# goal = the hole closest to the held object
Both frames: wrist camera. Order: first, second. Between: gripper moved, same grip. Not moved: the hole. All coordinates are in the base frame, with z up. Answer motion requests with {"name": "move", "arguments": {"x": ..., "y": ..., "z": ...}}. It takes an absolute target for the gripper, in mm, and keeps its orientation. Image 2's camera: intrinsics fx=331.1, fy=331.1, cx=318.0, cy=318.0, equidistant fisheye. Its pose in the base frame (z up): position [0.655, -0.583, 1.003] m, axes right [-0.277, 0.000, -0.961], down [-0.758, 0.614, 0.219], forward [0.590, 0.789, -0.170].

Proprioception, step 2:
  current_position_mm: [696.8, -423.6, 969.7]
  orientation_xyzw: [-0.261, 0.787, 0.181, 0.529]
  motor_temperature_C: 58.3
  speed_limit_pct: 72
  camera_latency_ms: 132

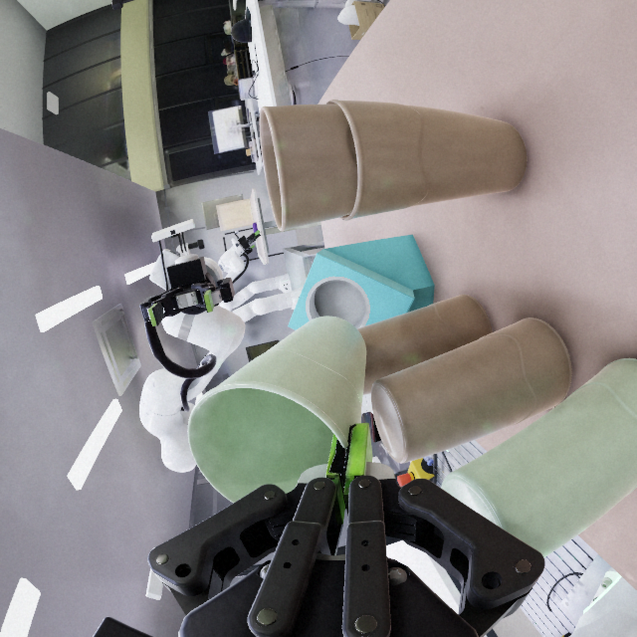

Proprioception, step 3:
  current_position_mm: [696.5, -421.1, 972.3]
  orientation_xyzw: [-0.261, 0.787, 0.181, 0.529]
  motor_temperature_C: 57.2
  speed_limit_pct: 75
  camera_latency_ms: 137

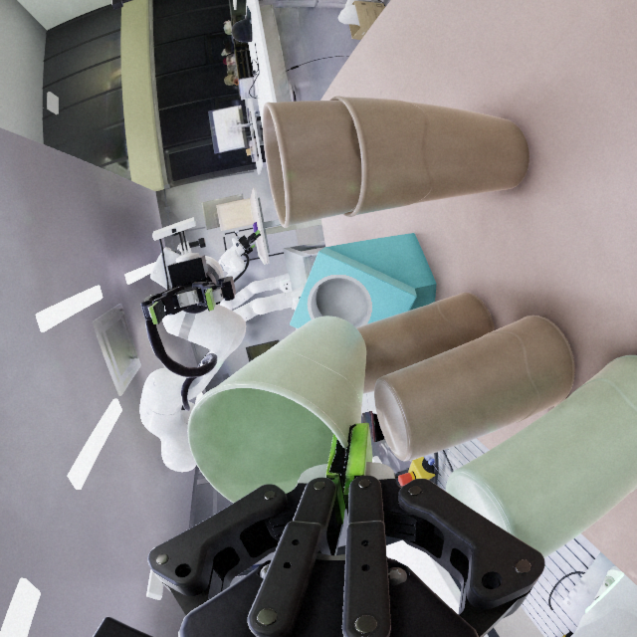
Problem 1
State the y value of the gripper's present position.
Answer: -421.1 mm
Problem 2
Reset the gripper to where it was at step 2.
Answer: {"name": "move", "arguments": {"x": 696.8, "y": -423.6, "z": 969.7}}
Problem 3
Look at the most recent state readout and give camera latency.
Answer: 137 ms
